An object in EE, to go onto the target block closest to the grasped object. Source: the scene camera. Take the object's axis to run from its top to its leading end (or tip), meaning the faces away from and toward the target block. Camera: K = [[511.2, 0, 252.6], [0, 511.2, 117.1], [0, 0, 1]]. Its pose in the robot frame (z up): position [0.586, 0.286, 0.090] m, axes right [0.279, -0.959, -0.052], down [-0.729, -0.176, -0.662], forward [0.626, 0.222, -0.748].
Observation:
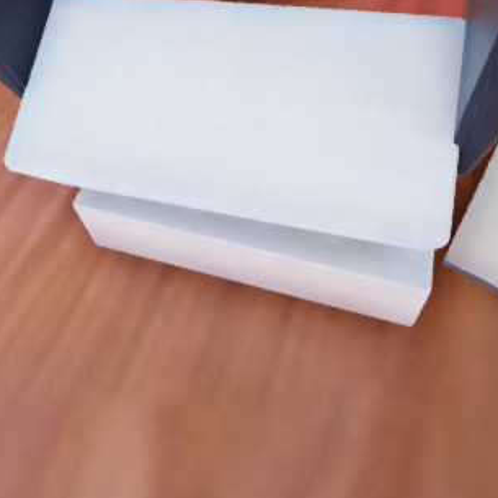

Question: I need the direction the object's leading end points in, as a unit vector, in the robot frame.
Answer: [0.45, -0.06, -0.89]

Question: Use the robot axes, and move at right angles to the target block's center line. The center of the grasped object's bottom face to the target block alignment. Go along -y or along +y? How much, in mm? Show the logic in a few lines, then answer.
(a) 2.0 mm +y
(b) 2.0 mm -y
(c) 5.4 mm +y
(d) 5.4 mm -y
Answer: Move right ≈ 1.9 mm, along [0.34, -0.94, 0.00]
Move farther from the camera ≈ -0.7 mm, along [0.94, 0.34, 0.00]
y: 1.9 × -0.94 + -0.7 × 0.34 = -2.0 mm
Final answer: b

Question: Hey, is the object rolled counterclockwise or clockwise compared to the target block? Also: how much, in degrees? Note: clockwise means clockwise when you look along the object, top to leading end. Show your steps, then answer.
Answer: Across its leading end, its midline runs from x=227, y=214 to x=261, y=42
Matched to the target block, that would run from x=225, y=214 to x=263, y=43
So it's rolled about 1° counterclockwise
Final answer: 1° counterclockwise

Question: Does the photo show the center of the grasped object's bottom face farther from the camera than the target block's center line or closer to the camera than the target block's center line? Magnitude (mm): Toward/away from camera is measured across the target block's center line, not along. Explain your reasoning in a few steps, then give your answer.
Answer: Leading end at x=245, y=125, target block at x=260, y=172
Gap along the axis ≈ 12.3 mm
Pushed straight on, it lands at x=249, y=169
Its miss has a component of 3.0 px farther from the camera
Scale that way ≈ 4.55 px/mm
Offset = 3.0 / 4.55 = 0.7 mm
Final answer: 0.7 mm farther

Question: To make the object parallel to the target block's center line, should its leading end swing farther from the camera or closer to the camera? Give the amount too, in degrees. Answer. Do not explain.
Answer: 24° closer

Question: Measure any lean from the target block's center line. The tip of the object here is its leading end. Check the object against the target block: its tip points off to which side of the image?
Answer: Right

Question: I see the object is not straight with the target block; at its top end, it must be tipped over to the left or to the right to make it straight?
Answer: It must be tipped to the right.

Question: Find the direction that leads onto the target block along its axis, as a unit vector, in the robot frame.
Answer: [0.00, 0.00, -1.00]

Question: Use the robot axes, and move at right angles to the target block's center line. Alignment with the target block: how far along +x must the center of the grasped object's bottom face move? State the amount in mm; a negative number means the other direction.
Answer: 0.1
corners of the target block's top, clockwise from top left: x=139, y=86, x=443, y=140, x=433, y=294, x=67, y=205
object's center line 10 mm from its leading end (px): x=228, y=107
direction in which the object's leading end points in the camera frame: [0.23, 0.27, 0.94]
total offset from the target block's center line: 2.0 mm
